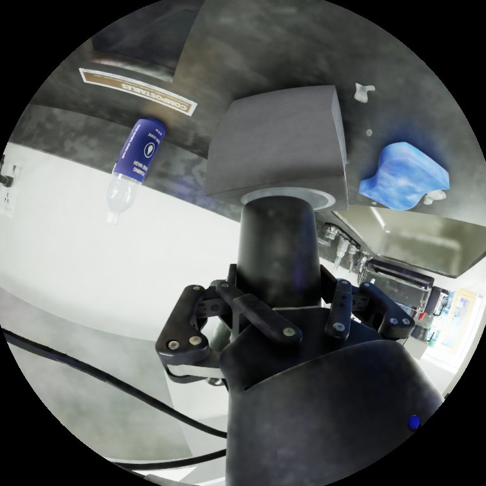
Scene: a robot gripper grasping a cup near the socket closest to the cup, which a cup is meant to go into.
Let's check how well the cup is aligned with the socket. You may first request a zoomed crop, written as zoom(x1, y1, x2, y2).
zoom(170, 120, 360, 310)
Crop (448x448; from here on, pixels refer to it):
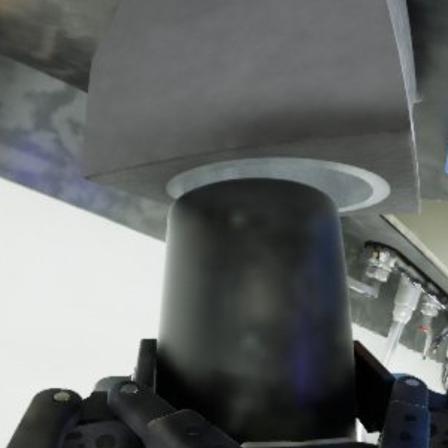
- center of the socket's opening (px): (278, 193)
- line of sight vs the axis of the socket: 76°
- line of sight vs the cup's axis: 69°
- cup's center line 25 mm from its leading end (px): (254, 270)
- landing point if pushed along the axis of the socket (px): (253, 198)
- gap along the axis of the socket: 5.2 mm
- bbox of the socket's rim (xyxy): [182, 164, 372, 212]

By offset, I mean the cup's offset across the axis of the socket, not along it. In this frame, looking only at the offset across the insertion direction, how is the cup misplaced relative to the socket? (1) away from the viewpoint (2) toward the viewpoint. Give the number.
1

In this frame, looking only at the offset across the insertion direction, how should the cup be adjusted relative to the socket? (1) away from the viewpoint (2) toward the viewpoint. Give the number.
2
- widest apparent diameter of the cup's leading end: 165 px
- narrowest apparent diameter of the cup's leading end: 60 px
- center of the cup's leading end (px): (253, 210)
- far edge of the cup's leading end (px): (255, 234)
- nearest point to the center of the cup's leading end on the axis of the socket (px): (278, 206)

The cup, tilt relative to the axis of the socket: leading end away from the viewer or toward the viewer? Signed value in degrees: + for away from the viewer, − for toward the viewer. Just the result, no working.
9

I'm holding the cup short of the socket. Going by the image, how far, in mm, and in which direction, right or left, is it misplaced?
10.0 mm, left
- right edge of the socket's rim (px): (370, 196)

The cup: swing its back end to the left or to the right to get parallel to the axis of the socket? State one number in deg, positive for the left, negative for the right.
2
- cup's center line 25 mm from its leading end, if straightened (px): (252, 271)
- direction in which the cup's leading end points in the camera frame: [0.03, -0.99, 0.17]
